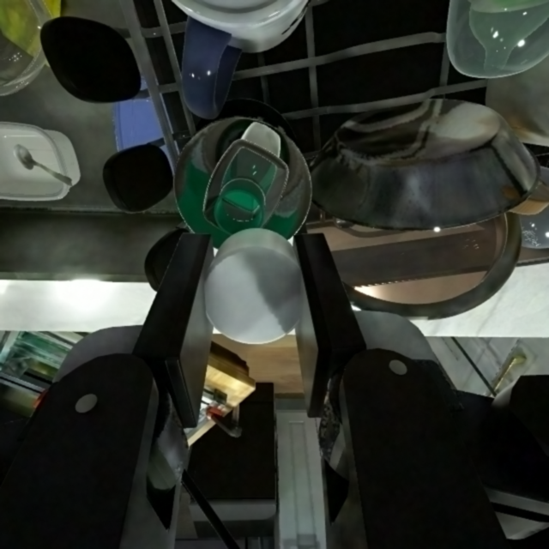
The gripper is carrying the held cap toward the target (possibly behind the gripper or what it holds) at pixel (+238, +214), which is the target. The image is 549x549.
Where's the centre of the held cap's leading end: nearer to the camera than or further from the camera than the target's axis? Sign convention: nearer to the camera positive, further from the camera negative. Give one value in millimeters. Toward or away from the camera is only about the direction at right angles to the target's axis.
2.9
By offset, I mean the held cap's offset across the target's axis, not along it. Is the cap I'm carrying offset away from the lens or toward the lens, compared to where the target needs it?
It's offset toward the lens.
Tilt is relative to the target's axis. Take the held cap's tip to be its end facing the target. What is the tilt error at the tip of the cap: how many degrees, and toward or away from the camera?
11° away from the camera
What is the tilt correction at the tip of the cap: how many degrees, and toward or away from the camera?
11° toward the camera
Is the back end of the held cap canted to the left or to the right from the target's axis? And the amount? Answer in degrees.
left, 1°
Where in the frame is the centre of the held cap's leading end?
[257, 270]
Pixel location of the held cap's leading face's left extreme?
[213, 263]
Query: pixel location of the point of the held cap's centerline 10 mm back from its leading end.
[255, 284]
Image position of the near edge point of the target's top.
[242, 189]
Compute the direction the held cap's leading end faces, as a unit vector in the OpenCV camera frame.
[-0.03, -0.35, 0.94]
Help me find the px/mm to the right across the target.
2.5
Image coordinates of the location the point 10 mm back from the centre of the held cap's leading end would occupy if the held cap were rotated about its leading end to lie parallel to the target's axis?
[255, 292]
